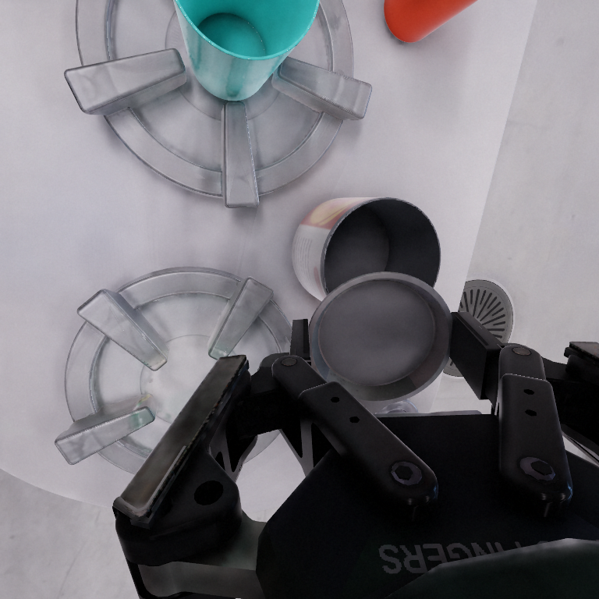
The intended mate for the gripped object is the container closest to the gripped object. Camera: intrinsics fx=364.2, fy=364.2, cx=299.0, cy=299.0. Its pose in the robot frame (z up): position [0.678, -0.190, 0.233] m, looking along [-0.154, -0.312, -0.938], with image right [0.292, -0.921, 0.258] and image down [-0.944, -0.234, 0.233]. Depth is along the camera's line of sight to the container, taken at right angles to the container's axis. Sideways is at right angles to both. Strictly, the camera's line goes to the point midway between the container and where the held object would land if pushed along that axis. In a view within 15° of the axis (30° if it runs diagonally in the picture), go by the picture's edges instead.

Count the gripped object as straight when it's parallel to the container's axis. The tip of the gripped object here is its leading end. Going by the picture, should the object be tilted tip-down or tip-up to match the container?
tip-down
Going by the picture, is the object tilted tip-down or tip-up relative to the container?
tip-up
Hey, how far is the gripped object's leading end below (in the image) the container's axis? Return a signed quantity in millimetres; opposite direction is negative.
31
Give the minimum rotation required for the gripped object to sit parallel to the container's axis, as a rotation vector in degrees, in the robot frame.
[12, 11, 0]
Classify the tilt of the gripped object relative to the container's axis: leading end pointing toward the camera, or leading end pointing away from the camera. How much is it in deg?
Away, 10 degrees
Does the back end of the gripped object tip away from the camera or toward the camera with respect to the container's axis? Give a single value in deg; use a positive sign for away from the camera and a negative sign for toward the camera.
-10
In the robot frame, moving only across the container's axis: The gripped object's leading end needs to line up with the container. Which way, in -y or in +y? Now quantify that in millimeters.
+y, 2 mm
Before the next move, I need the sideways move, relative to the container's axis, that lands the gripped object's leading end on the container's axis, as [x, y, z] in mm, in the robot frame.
[32.0, 2.1, 0.0]
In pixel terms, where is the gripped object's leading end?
(375, 334)
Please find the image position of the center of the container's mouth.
(384, 264)
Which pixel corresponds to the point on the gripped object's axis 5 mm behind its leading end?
(378, 339)
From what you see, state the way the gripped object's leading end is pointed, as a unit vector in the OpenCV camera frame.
[-0.01, -0.35, 0.94]
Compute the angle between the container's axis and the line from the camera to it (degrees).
29 degrees
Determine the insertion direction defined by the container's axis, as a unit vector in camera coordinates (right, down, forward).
[-0.26, -0.23, 0.94]
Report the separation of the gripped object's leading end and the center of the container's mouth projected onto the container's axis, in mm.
10 mm
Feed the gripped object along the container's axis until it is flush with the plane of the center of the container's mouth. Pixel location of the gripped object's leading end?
(366, 328)
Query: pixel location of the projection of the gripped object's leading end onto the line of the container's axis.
(394, 268)
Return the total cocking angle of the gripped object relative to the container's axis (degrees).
16 degrees
